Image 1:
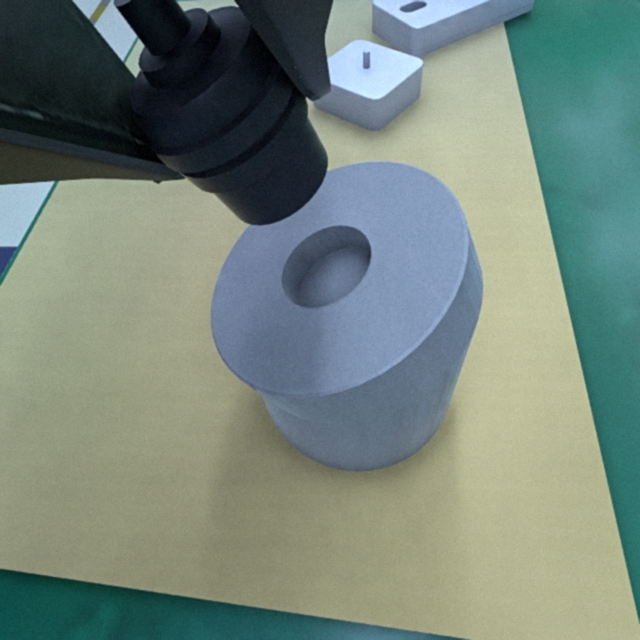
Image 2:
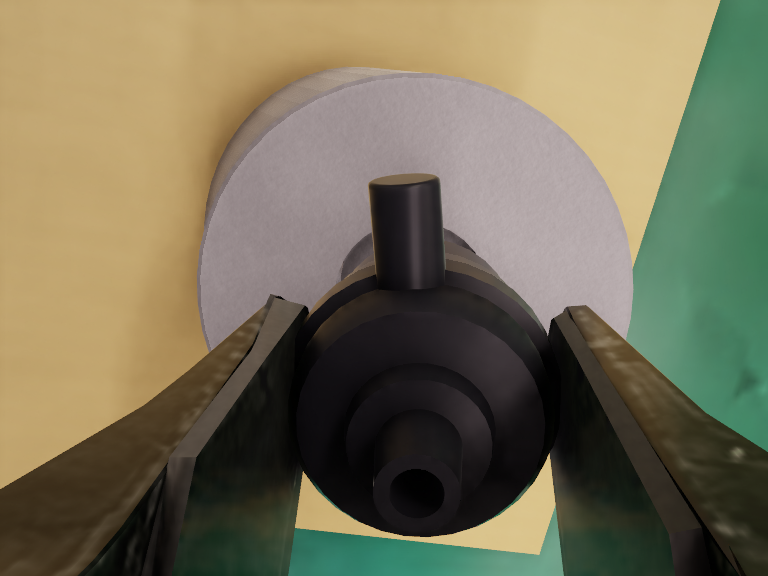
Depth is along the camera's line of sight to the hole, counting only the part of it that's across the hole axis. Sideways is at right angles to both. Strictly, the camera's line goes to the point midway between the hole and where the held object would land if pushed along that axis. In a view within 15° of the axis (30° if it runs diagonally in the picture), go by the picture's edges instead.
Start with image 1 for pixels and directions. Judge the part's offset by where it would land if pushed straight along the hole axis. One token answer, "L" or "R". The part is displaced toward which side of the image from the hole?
R

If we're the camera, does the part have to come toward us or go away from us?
toward us

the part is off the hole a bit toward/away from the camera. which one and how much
away, 2.7 mm

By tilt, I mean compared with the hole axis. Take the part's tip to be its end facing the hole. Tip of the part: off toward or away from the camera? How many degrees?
Away, 3°
